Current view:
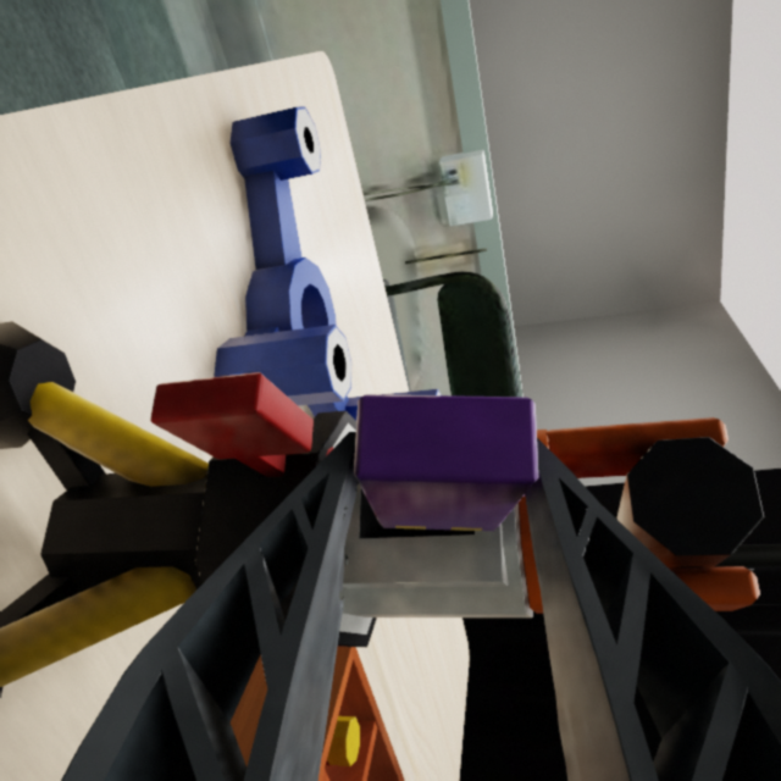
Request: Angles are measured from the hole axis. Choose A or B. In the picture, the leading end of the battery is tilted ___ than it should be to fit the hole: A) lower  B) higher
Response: B

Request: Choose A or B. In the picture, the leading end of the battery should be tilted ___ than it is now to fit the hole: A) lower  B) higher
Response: A

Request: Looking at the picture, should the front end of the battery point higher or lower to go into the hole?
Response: lower

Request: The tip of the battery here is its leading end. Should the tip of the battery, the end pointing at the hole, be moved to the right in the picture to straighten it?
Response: Yes

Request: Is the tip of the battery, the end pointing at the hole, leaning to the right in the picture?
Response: No

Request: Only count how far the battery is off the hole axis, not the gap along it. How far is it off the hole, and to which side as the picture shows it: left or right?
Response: 6 mm to the right

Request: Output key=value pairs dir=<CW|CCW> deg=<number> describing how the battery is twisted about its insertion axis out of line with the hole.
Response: dir=CW deg=2
